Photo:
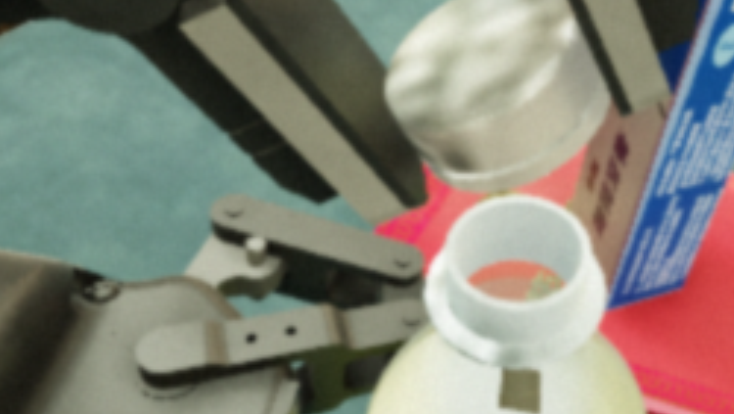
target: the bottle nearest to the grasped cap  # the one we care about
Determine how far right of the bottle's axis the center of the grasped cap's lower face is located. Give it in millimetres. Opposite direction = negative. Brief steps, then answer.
Leading end at [516, 111], bottle at [518, 247]
Gap along the axis ≈ 35.1 mm
Pushed straight on, it lands at [506, 269]
Its miss has a component of 10.6 px left
Scale that way ≈ 6.02 px/mm
Offset = 10.6 / 6.02 = 1.8 mm
=> -1.8

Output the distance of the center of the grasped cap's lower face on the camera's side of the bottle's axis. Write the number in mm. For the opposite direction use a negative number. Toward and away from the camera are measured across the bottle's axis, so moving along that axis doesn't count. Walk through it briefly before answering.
Leading end at [516, 111], bottle at [518, 247]
Gap along the axis ≈ 35.1 mm
Pushed straight on, it lands at [506, 269]
Its miss has a component of 22.1 px closer to the camera
Scale that way ≈ 4.73 px/mm
Offset = 22.1 / 4.73 = 4.7 mm
=> 4.7
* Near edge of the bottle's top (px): [515, 309]
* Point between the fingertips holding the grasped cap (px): [491, 82]
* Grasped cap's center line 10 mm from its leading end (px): [484, 60]
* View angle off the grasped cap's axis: 50°
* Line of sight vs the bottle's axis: 39°
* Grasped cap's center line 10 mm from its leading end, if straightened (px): [519, 53]
